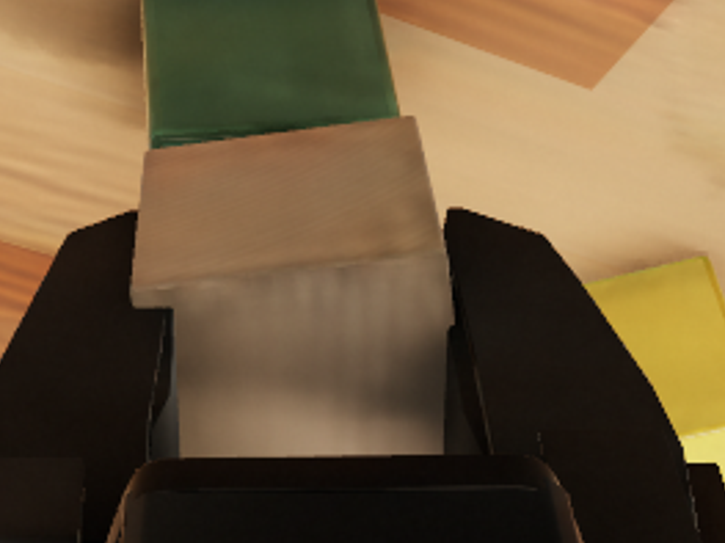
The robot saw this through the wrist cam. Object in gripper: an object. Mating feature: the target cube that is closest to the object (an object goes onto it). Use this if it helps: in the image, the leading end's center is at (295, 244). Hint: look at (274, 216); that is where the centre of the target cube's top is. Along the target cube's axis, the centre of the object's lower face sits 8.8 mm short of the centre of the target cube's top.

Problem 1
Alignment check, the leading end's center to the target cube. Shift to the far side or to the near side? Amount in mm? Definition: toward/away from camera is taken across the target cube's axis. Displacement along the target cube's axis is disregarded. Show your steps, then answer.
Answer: Leading end at (295, 244), target cube at (274, 216)
Gap along the axis ≈ 8.8 mm
Pushed straight on, it lands at (287, 187)
Its miss has a component of 27.5 px to the near side
Scale that way ≈ 5.75 px/mm
Offset = 27.5 / 5.75 = 4.8 mm
So: Far side, 4.8 mm

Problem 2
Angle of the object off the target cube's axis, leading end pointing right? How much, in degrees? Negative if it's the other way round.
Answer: +2

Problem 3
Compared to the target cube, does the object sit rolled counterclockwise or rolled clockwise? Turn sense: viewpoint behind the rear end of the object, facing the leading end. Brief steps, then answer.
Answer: Across its leading end, its midline runs from (165, 260) to (428, 227)
Matched to the target cube, that would run from (163, 244) to (429, 243)
So it's rolled about 8° counterclockwise
So: Counterclockwise

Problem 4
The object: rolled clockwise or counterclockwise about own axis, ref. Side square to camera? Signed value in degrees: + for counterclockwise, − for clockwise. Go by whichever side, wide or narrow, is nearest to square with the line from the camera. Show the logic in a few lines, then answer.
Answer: Across its leading end, its midline runs from (165, 260) to (428, 227)
Square to the camera, that would run from (164, 252) to (429, 236)
So it's rolled about 4° counterclockwise
So: +4

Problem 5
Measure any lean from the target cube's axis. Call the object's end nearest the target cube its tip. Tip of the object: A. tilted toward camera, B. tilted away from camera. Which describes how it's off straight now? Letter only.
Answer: B
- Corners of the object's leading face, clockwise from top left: (143, 146), (415, 111), (441, 337), (185, 367)
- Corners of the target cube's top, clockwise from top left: (149, 135), (405, 122), (387, 289), (156, 301)
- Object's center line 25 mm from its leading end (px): (304, 370)
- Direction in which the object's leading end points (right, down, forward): [0.05, -0.42, 0.91]
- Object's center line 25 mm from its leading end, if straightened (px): (321, 430)
